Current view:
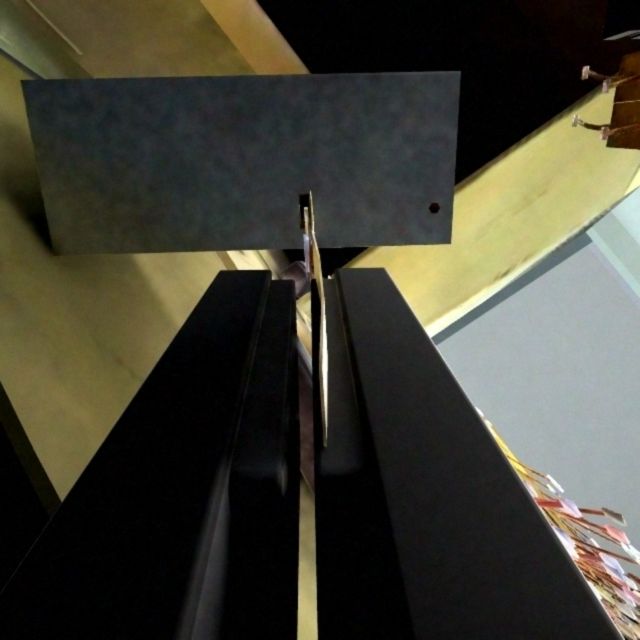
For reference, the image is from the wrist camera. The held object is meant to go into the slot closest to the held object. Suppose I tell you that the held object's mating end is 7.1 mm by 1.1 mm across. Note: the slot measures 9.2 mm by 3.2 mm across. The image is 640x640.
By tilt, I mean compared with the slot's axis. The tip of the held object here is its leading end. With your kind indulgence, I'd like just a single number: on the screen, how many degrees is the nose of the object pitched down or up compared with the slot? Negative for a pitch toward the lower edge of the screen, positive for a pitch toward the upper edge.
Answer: +5°
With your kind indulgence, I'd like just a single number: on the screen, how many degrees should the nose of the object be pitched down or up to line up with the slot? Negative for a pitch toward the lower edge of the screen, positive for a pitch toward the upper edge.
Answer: -5°
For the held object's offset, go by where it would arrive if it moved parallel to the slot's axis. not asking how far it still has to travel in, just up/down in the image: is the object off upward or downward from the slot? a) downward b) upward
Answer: a
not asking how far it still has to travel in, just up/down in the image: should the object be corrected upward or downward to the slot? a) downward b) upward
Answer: b
